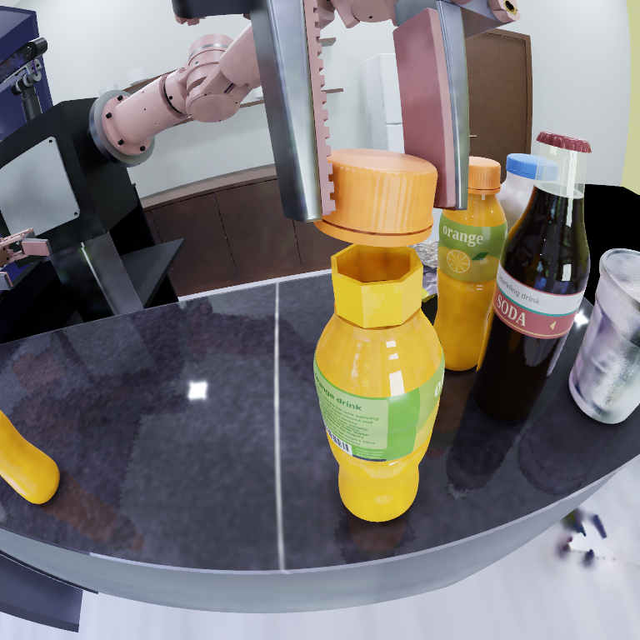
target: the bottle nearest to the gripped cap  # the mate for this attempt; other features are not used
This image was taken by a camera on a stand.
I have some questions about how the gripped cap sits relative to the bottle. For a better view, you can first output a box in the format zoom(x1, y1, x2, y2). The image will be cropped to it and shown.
zoom(280, 130, 460, 310)
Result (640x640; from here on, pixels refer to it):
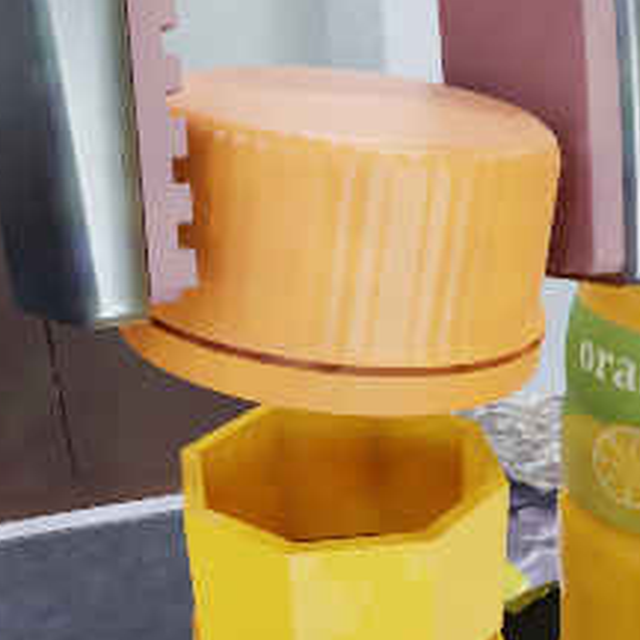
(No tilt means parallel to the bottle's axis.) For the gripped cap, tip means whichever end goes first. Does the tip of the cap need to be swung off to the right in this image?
Yes.
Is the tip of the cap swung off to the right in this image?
No.
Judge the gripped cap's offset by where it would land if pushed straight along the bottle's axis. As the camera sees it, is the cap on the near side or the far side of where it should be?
the far side
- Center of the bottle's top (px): (339, 464)
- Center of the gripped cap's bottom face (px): (329, 323)
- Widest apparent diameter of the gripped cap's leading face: 425 px
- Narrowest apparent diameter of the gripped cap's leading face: 154 px
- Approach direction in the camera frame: [0.13, 0.78, 0.61]
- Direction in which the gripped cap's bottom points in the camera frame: [-0.02, 0.78, 0.63]
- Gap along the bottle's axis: 11.3 mm
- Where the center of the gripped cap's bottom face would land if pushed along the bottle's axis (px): (337, 452)
